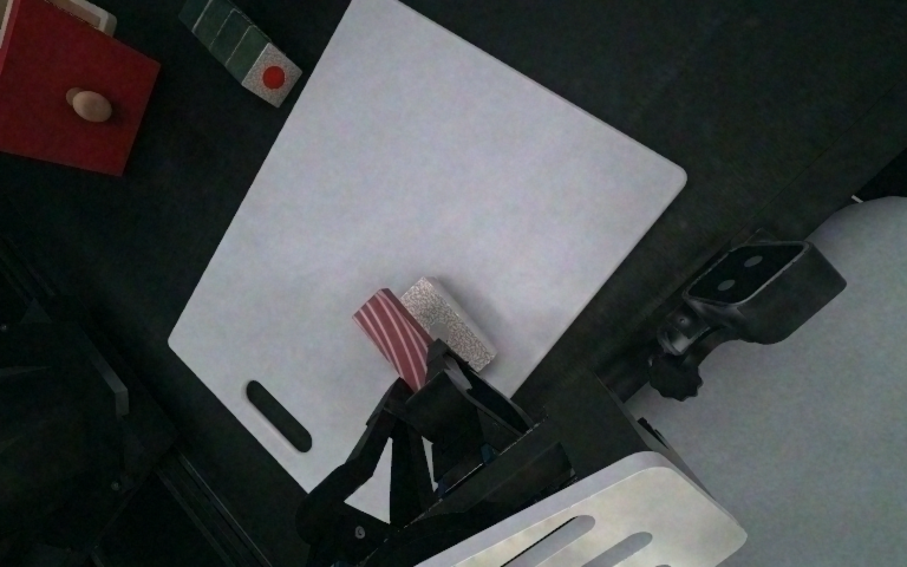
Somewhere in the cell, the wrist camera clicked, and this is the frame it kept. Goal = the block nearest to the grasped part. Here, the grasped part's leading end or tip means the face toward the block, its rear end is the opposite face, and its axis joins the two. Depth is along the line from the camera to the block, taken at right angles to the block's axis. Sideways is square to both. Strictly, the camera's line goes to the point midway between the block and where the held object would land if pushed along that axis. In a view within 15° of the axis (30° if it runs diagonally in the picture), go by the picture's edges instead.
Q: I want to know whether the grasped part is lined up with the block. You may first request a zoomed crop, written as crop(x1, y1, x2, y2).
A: crop(350, 270, 520, 440)
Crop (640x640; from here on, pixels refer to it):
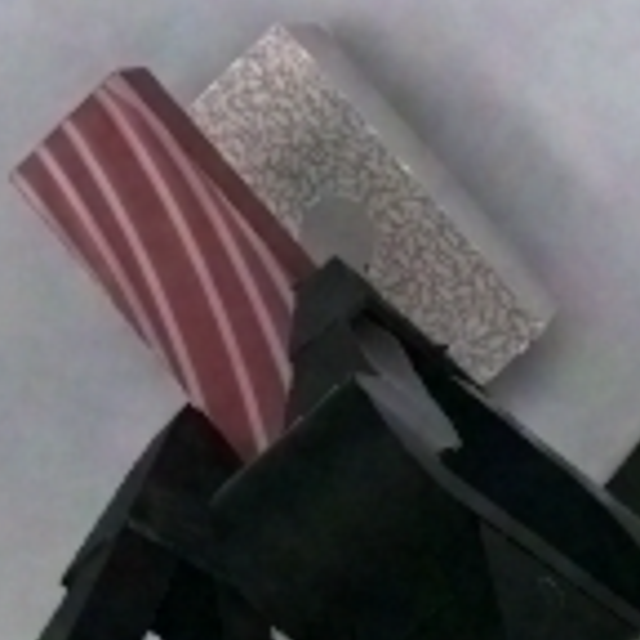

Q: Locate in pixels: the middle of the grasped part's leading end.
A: (250, 303)

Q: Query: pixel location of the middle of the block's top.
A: (336, 237)

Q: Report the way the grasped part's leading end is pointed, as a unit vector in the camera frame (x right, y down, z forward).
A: [0.26, -0.03, 0.96]

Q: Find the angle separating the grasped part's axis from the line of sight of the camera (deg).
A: 25 degrees

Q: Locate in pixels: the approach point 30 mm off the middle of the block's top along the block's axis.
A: (275, 271)

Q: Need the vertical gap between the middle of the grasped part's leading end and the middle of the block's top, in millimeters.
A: 34 mm

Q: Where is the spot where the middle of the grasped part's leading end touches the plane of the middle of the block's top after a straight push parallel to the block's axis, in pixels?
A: (321, 260)

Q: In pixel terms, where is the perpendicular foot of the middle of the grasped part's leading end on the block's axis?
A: (266, 276)

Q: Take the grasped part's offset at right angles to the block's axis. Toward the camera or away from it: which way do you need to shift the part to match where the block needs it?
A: Toward

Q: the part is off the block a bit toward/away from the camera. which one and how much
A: away, 4 mm
